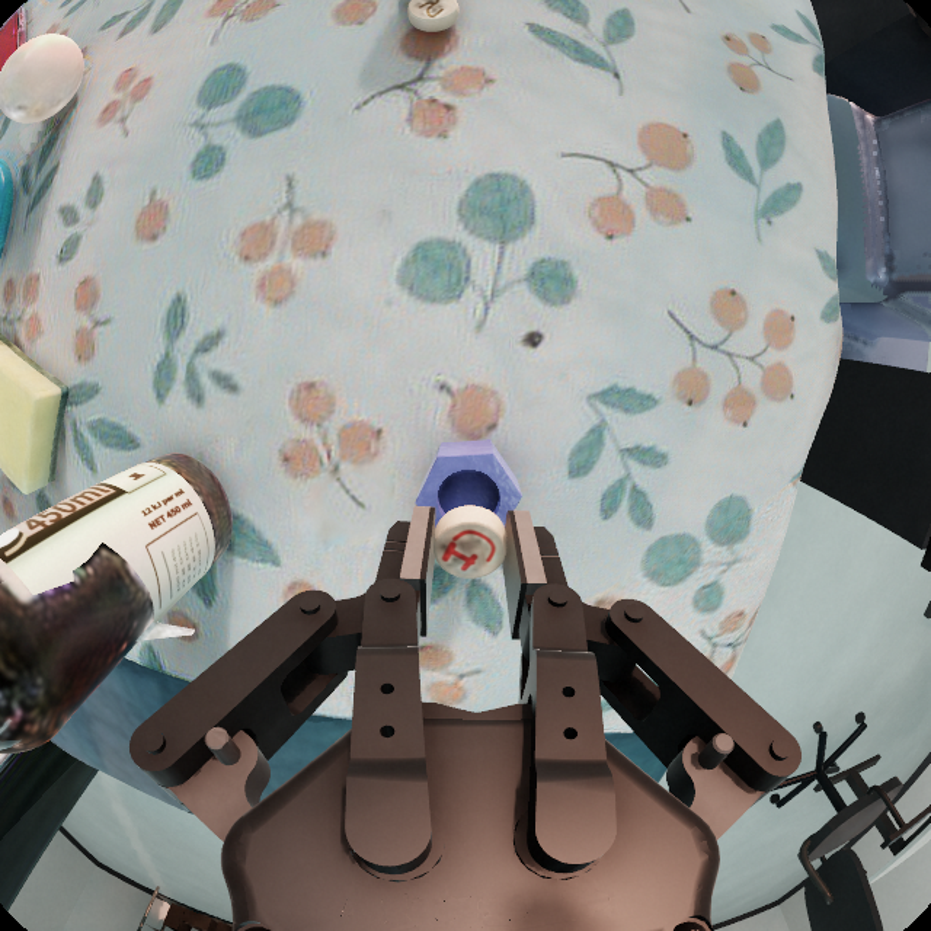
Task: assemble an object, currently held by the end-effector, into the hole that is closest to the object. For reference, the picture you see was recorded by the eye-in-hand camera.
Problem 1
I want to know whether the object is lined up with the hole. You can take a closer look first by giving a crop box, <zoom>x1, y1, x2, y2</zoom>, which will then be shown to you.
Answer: <zoom>400, 450, 550, 600</zoom>
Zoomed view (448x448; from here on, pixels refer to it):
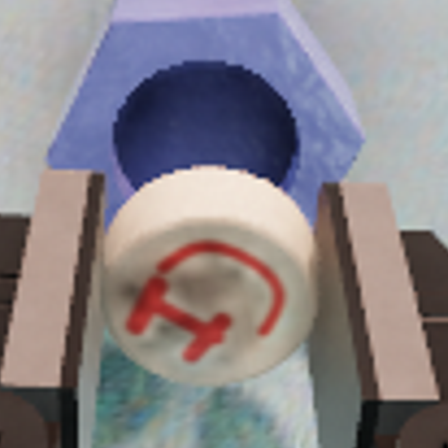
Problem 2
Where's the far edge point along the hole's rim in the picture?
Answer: x=204, y=238
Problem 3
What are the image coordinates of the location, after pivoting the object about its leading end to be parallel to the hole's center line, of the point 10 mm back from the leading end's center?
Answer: x=209, y=293
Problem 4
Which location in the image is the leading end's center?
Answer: x=209, y=253
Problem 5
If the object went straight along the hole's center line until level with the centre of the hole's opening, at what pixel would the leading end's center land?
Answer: x=209, y=152
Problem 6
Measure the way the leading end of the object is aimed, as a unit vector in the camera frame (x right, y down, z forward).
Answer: [0.01, -0.43, 0.90]
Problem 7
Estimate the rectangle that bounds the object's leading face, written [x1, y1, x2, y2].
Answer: [105, 163, 314, 335]
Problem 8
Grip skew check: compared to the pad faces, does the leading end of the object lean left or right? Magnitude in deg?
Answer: right, 1°
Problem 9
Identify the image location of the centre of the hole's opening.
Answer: x=204, y=151
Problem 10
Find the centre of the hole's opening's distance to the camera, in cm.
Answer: 17.7 cm
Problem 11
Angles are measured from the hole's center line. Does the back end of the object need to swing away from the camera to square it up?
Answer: No
